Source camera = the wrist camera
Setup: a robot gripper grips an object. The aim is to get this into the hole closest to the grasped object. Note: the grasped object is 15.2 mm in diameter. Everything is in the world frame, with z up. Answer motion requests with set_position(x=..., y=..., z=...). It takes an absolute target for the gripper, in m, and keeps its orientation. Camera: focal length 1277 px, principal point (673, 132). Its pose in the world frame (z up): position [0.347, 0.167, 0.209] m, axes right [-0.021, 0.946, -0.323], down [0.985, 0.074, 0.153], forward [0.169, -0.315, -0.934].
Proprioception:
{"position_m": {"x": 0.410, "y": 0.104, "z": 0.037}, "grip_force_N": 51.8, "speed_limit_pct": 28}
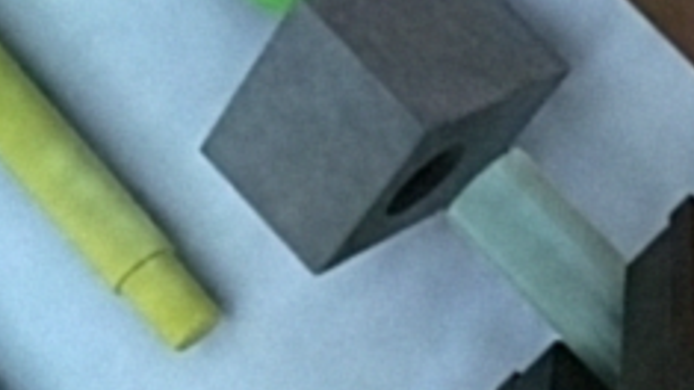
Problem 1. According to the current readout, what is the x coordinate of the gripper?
0.410 m
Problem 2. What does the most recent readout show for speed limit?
28%
